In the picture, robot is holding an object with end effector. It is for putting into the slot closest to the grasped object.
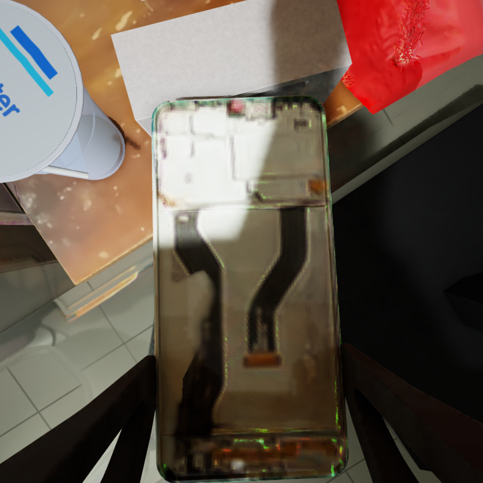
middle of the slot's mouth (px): (237, 102)
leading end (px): (237, 100)
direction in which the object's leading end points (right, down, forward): [-0.04, -1.00, 0.08]
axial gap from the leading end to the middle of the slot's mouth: 9.0 mm
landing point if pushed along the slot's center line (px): (232, 78)
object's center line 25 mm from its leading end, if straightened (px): (253, 159)
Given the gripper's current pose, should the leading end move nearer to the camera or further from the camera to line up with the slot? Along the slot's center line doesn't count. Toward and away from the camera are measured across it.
further
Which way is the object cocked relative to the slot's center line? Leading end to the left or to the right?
right
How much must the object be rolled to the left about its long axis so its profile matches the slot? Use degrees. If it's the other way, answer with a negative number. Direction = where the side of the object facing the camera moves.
-1
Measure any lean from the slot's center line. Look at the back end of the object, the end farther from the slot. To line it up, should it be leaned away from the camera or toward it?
Away
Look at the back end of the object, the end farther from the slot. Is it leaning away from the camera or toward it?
Toward it
